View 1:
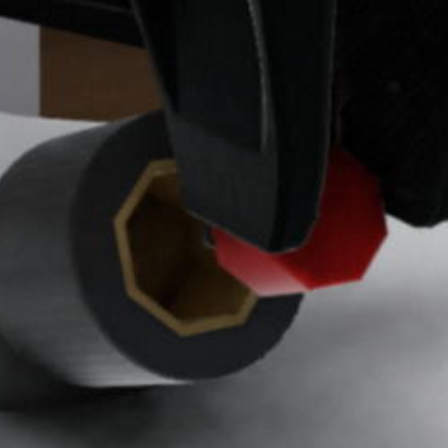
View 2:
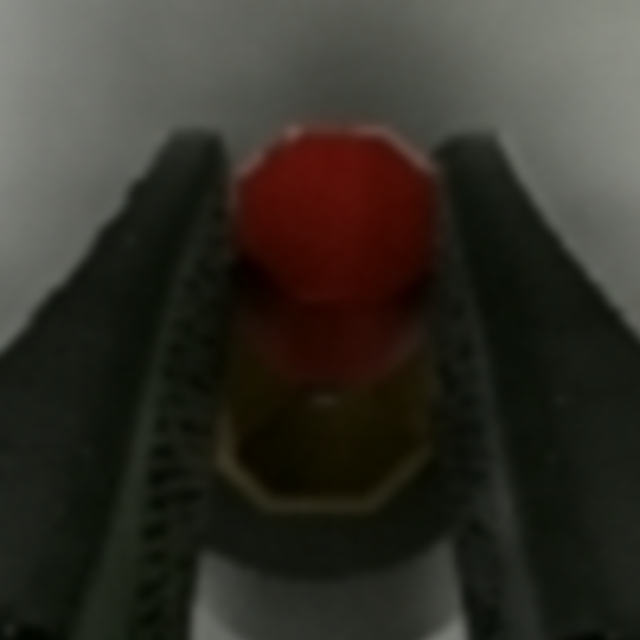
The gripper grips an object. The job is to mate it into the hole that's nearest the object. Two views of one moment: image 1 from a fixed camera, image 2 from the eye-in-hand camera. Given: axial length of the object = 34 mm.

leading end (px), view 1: (203, 237)
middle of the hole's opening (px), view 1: (197, 243)
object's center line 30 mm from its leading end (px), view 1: (310, 219)
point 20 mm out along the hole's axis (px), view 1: (279, 231)
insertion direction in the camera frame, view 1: [-0.65, 0.05, 0.76]
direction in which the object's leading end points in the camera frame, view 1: [-0.57, 0.04, 0.82]
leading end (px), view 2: (323, 396)
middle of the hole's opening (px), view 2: (320, 399)
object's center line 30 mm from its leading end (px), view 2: (339, 239)
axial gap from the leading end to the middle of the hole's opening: 0.002 m
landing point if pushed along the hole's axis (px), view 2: (324, 406)
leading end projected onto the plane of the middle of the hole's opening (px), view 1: (193, 238)
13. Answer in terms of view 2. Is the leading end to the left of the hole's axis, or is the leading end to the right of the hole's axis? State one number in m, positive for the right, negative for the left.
0.000
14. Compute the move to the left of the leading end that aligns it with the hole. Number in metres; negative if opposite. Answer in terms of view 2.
0.000
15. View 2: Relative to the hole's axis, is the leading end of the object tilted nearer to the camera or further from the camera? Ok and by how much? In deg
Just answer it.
further, 1 degree
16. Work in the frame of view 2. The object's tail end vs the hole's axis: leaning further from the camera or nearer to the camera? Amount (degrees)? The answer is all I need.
nearer, 1 degree
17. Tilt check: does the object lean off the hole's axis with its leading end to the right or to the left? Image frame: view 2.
left
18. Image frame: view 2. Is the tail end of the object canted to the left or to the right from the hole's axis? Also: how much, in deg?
right, 6 degrees
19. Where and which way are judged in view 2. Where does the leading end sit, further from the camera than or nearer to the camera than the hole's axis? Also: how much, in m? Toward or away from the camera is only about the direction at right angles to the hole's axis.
nearer, 0.001 m
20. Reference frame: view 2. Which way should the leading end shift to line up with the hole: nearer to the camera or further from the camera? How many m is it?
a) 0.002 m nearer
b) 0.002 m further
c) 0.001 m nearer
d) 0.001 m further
d
